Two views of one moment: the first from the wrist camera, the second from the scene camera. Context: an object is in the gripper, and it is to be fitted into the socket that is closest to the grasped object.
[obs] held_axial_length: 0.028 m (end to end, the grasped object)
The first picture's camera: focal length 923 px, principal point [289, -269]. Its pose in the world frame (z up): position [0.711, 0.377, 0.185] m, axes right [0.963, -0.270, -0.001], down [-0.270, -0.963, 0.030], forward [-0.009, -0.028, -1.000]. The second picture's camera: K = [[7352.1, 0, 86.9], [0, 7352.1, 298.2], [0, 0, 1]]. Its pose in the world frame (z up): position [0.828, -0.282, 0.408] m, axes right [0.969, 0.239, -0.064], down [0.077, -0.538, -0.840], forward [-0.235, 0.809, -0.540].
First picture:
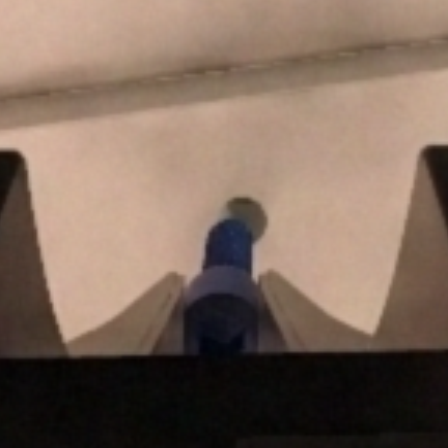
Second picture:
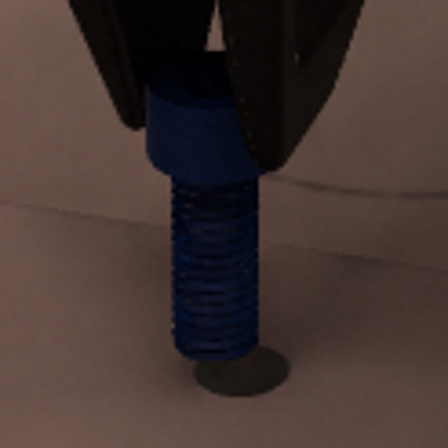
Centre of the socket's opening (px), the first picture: [242, 221]
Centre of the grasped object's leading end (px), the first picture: [229, 240]
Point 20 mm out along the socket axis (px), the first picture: [235, 292]
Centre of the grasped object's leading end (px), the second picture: [215, 341]
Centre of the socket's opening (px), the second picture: [242, 369]
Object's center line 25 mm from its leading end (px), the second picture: [213, 109]
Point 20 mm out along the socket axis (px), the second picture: [231, 193]
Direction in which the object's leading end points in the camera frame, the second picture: [0.01, 0.88, 0.48]
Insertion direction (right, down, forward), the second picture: [0.06, 0.84, 0.54]
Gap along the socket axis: 3.6 mm
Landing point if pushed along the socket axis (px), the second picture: [217, 372]
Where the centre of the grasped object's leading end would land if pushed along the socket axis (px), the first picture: [231, 229]

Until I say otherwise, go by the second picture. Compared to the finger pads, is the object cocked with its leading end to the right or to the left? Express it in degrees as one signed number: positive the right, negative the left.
+3

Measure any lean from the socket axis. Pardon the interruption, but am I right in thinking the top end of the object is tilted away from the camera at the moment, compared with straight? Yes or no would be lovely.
Yes

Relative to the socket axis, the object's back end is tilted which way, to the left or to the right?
Right

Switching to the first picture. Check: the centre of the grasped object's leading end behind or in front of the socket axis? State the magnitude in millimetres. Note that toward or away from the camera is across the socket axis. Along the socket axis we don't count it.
Behind, 1.6 mm

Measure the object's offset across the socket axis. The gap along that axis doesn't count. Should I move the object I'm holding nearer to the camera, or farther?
I should move it nearer.
